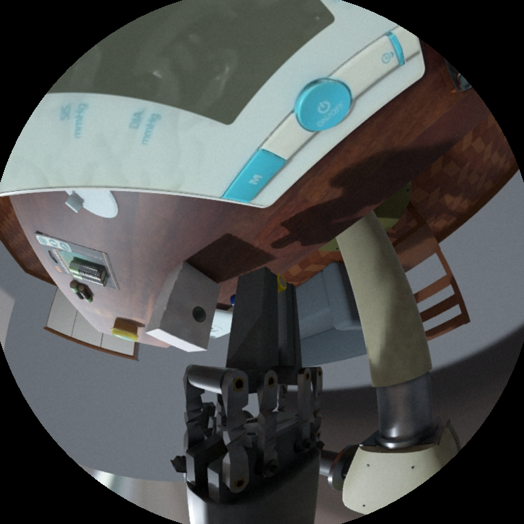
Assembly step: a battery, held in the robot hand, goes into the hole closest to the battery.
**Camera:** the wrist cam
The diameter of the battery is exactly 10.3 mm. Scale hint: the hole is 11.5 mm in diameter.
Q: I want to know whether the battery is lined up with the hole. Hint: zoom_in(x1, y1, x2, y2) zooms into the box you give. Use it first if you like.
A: zoom_in(160, 270, 260, 370)
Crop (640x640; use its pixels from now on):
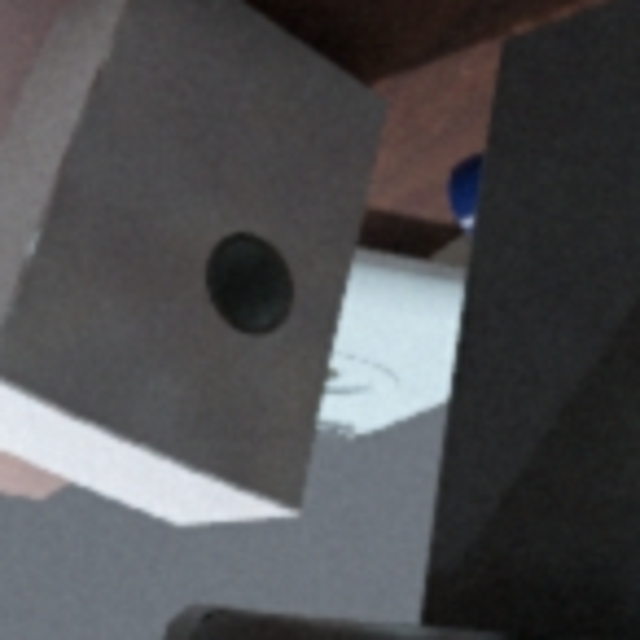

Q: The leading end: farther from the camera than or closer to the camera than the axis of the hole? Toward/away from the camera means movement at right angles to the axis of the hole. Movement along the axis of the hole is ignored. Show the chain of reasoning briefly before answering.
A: Leading end at (469,203), hole at (250,283)
Gap along the axis ≈ 36.3 mm
Pushed straight in, it lands at (291,268)
Its miss has a component of 43.2 px farther from the camera
Scale that way ≈ 5.8 px/mm
Offset = 43.2 / 5.8 = 7.4 mm
Final answer: Farther
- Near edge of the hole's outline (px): (217,295)
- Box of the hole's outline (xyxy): [214, 241, 285, 325]
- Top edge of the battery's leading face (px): (454,165)
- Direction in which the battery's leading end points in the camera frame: [-0.78, 0.40, 0.49]
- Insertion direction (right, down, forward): [-0.77, 0.39, 0.50]
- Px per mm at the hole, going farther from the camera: 6.0
